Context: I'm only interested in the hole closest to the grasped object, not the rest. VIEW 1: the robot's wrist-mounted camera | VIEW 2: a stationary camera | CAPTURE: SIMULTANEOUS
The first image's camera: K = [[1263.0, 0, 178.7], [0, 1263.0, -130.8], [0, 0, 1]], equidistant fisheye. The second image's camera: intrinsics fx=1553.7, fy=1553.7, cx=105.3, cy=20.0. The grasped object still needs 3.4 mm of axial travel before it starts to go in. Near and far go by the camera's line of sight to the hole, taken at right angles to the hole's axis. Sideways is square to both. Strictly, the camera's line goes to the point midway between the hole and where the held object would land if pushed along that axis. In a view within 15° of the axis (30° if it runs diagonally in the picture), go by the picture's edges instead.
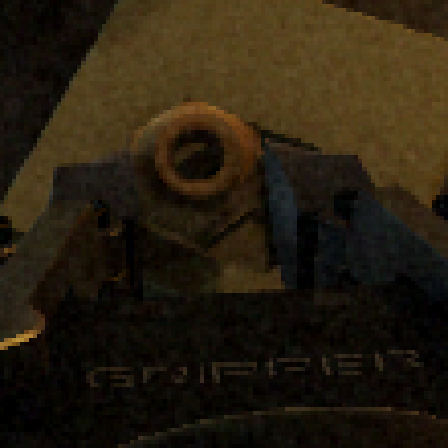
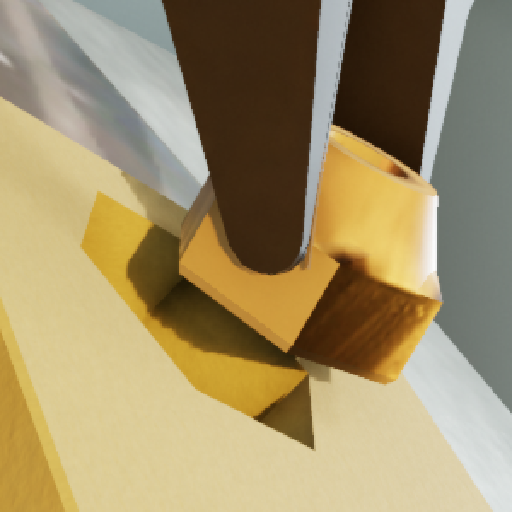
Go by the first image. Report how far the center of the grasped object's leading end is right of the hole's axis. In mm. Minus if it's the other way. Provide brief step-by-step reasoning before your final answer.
Bottom at [195, 183], hole at [251, 195]
Gap along the axis ≈ 3.4 mm
Pushed straight in, it lands at [196, 192]
Its miss has a component of 55.3 px left
Scale that way ≈ 5.27 px/mm
Offset = 55.3 / 5.27 = 10.5 mm
So: -10.5
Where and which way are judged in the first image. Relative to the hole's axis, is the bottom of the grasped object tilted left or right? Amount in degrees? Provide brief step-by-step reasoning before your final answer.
Bottom at [195, 183]
10 mm back along its center line: [197, 168]
If it were straight, that would be at [192, 157]
The difference has a component of 3.7 px right
At about 5.53 px/mm, that's 3.7 / 5.53 = 0.7 mm
Its top leans asin(0.7 / 10) = 4° that way, so its bottom points left
So: Left, 4 degrees
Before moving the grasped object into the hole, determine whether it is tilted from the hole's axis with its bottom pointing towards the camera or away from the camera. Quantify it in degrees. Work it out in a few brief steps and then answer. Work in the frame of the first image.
If it were straight, the grasped object would be seen about 29° from end-on
It's seen about 16° from end-on
Its top leans 29 - 16 = 13° towards the camera, so its bottom points away from the camera
So: Away, 13 degrees
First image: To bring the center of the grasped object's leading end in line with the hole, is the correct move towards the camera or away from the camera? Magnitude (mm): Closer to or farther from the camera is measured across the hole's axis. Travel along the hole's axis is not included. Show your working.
The first image: bottom at [195, 183], hole at [251, 195]
The second image: bottom at [278, 307], hole at [201, 314]
Let g be the gap along the axis, d the offset away from the first image's camera, and s the offset to the right in the first image
s ≈ -10.5 mm
In the first image it looks 2.6 mm out along the axis: 0.47 g + 0.88 d + 0.04 s = 2.6
In the second image it looks 6.0 mm out along the axis: 0.95 g - 0.11 d - 0.28 s = 6.0
Solving: g = 3.4 mm, d = 1.6 mm
So: Towards, 1.6 mm
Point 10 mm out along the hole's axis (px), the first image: [251, 170]
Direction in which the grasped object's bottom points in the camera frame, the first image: [-0.02, 0.50, 0.86]
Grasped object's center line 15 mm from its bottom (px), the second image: [352, 182]
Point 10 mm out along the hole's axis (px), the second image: [270, 242]
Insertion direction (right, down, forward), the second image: [-0.65, 0.73, 0.21]
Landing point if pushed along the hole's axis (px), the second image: [256, 330]
